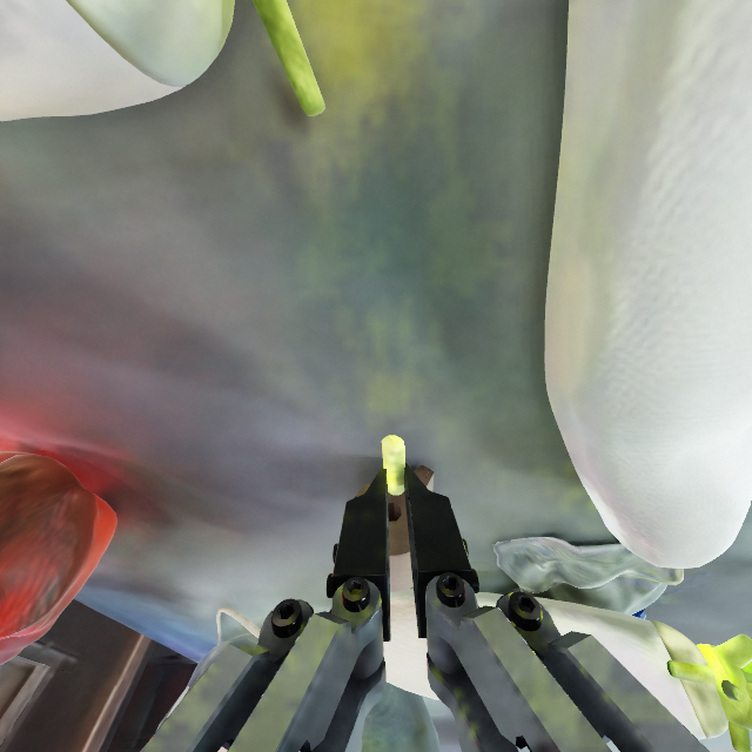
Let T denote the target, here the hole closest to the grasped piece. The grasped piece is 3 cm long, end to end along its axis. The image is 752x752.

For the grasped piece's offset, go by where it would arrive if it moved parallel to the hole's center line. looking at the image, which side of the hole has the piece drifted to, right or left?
right

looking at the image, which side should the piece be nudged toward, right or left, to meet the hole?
left

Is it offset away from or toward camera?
Toward

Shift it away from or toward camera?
Away
